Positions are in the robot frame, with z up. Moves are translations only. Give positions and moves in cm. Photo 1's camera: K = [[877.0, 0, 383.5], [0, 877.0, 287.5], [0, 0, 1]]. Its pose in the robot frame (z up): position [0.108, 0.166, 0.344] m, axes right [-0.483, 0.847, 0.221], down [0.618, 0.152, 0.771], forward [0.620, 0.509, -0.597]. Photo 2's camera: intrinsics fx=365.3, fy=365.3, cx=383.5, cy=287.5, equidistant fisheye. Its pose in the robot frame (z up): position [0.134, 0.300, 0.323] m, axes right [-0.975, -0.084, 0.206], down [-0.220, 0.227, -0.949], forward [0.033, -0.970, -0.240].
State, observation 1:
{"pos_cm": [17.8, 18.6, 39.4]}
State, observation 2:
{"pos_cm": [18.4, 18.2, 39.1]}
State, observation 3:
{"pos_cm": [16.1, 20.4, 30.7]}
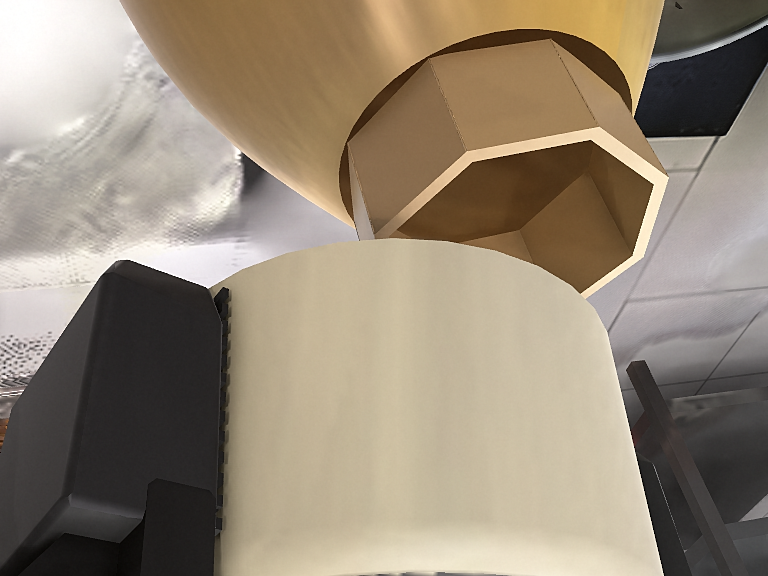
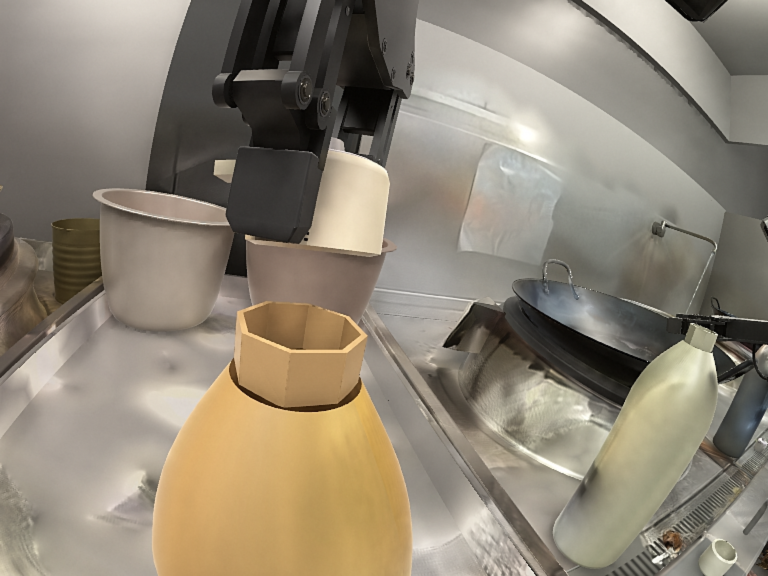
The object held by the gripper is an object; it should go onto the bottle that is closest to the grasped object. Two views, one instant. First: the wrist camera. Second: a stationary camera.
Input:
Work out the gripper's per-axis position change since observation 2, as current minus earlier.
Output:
[-2.3, 2.2, -8.4]
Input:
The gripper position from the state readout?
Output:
[16.1, 20.4, 30.7]
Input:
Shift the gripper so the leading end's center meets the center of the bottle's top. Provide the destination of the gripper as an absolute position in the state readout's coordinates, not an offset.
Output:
[15.7, 22.1, 29.3]
